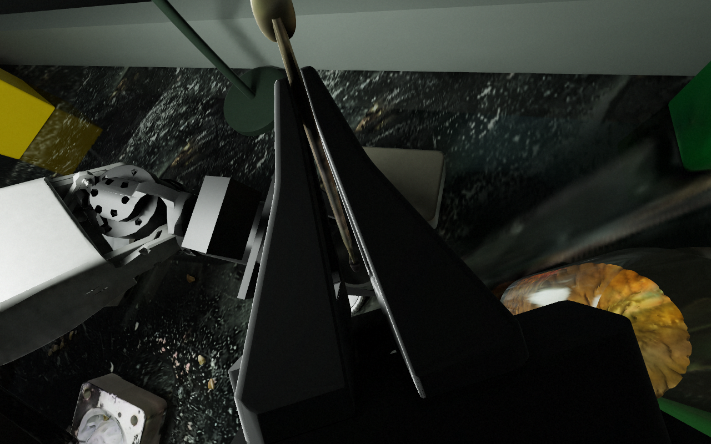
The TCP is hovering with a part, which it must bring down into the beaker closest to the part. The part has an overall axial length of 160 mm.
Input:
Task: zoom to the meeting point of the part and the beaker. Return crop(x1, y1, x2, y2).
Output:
crop(280, 200, 440, 360)
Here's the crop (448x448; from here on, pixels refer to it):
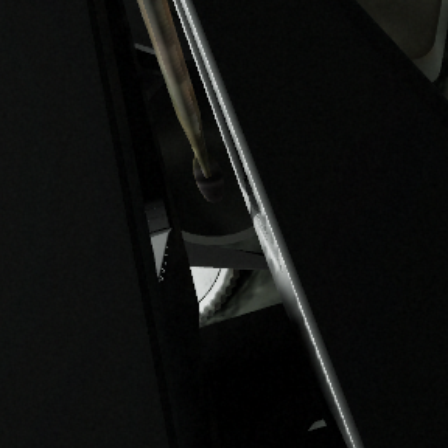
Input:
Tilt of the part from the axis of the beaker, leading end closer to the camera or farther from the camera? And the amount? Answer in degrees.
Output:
farther, 1°
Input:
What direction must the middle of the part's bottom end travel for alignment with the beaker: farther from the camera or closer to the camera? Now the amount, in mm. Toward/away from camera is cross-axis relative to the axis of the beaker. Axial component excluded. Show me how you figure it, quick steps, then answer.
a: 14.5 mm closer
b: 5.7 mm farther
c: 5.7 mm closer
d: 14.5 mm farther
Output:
Leading end at (217,203), beaker at (213,147)
Gap along the axis ≈ 0.5 mm
Pushed straight in, it lands at (217,203)
Its miss has a component of 23.0 px closer to the camera
Scale that way ≈ 4.02 px/mm
Offset = 23.0 / 4.02 = 5.7 mm
Answer: b
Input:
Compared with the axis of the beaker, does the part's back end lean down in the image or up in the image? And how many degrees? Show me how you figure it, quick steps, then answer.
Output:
Leading end at (217,203)
50 mm back along its center line: (183,97)
If it were straight, that would be at (138,182)
The difference has a component of 95.0 px up in the image
At about 5.49 px/mm, that's 95.0 / 5.49 = 17.3 mm
Its back end leans asin(17.3 / 50) = 20° that way, so its leading end points down in the image
Answer: up, 20°
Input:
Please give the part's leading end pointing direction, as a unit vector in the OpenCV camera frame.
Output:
[0.13, 0.53, 0.84]
